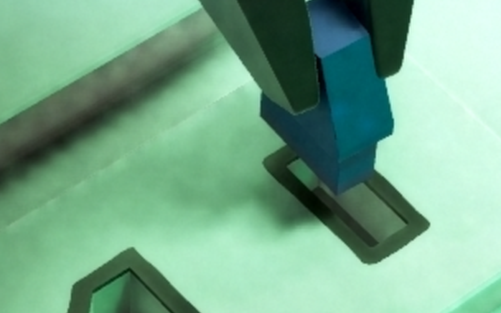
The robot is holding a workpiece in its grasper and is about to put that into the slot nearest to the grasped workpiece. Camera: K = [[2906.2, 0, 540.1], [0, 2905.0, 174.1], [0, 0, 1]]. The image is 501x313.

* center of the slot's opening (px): (346, 193)
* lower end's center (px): (316, 145)
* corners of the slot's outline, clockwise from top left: (282, 164), (322, 139), (410, 223), (370, 249)
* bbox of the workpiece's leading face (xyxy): [259, 95, 374, 197]
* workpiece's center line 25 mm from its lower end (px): (324, 26)
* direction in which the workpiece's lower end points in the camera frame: [-0.11, 0.64, 0.76]
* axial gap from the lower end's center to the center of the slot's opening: 7.1 mm
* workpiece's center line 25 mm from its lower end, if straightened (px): (324, 29)
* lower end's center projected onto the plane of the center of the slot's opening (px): (314, 176)
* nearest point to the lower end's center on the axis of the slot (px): (349, 162)

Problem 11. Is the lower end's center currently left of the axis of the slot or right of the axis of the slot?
left

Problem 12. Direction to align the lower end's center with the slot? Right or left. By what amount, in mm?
right, 4.8 mm

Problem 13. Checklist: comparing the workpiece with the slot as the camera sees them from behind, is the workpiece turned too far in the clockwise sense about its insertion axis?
Yes

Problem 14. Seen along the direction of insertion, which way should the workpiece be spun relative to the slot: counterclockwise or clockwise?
It should be spun counterclockwise.

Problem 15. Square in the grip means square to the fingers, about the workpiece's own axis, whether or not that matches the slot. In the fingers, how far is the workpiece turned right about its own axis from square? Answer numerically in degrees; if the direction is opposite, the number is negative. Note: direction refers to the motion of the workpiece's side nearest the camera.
6

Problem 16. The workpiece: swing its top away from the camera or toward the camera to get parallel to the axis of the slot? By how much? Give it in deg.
toward, 1°

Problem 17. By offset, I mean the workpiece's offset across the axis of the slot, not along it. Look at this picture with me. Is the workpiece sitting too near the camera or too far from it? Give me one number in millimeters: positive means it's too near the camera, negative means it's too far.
-2.6 mm

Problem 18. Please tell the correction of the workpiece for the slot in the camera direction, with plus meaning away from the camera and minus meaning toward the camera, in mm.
-2.6 mm
